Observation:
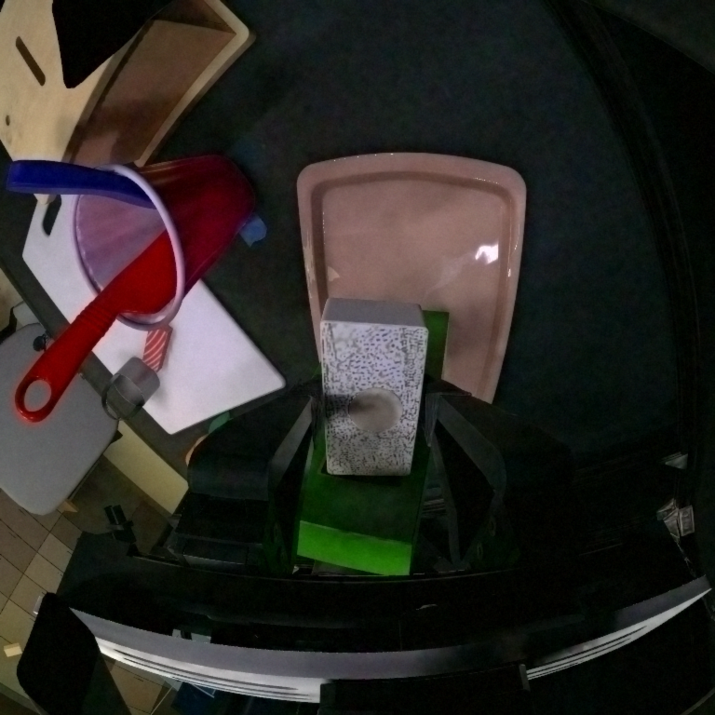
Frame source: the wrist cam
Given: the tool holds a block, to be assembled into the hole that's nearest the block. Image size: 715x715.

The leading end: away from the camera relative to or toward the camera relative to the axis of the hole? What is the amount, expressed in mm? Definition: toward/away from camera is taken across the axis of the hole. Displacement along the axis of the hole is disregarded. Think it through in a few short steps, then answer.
Leading end at (368, 458), hole at (365, 461)
Gap along the axis ≈ 2.9 mm
Pushed straight in, it lands at (369, 462)
Its miss has a component of 1.1 px toward the camera
Scale that way ≈ 1.71 px/mm
Offset = 1.1 / 1.71 = 0.6 mm
Final answer: toward, 0.6 mm
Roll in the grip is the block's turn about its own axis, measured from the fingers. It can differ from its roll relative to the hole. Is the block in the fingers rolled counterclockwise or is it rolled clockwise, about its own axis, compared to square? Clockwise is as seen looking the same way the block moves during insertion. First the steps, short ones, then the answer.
Across its leading end, its midline runs from (329, 457) to (407, 458)
Square in the fingers, that would run from (329, 458) to (407, 457)
So it's rolled about 2° clockwise
Final answer: clockwise
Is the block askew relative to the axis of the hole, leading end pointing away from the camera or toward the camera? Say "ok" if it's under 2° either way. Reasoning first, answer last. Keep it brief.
If it were straight, the block would be seen about 37° from end-on
It's seen about 44° from end-on
Its back end leans 44 - 37 = 7° away from the camera, so its leading end points toward the camera
Final answer: toward
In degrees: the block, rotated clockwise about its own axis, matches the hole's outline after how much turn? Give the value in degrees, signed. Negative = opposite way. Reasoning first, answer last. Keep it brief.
Across its leading end, its midline runs from (329, 457) to (407, 458)
Matched to the hole, that would run from (331, 450) to (407, 465)
So it's rolled about 14° counterclockwise
Final answer: 14
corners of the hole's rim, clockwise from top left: (335, 436), (409, 447), (400, 488), (319, 474)
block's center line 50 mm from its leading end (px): (372, 364)
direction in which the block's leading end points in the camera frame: [-0.01, 0.86, 0.50]
